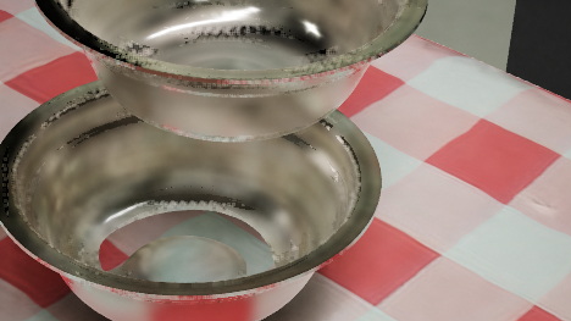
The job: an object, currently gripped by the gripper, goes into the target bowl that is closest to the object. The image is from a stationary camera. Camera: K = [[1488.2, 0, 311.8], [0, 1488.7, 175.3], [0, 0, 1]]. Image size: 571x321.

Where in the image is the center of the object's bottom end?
(227, 87)
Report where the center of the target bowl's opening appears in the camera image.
(185, 170)
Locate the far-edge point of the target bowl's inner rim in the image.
(188, 77)
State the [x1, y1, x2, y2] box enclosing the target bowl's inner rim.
[6, 78, 358, 281]
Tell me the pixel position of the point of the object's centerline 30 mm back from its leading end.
(230, 12)
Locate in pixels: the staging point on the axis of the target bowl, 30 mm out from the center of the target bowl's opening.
(185, 96)
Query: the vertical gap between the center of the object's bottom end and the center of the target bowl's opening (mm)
14.8 mm
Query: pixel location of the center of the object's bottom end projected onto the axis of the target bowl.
(185, 134)
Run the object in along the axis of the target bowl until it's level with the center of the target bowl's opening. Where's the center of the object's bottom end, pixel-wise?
(226, 121)
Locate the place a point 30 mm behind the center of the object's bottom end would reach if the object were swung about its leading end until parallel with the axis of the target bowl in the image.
(229, 12)
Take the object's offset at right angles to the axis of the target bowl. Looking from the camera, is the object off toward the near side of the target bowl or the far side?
Far side
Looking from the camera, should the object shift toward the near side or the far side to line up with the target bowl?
Near side
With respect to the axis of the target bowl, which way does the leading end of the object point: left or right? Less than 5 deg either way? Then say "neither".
neither
